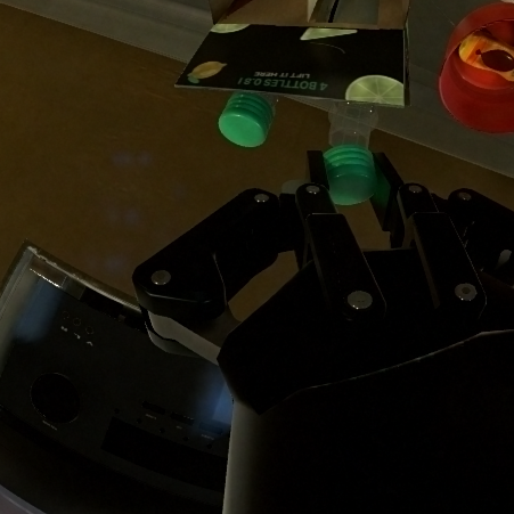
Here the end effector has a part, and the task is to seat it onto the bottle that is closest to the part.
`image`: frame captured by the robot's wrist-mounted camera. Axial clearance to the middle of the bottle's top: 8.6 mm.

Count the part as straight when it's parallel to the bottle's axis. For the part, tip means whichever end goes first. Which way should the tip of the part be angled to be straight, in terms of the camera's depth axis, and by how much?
Toward the camera, 4.0°
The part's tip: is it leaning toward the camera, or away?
away
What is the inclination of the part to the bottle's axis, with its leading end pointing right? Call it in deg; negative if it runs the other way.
-14.5
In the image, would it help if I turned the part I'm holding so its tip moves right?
Yes
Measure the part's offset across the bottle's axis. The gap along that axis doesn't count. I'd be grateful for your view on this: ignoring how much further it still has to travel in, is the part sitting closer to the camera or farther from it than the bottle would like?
farther
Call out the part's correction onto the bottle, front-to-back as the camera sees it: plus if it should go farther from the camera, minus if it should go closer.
-4.6 mm
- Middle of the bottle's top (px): (348, 141)
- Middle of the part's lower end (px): (346, 161)
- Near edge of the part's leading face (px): (349, 142)
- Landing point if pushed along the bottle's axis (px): (348, 147)
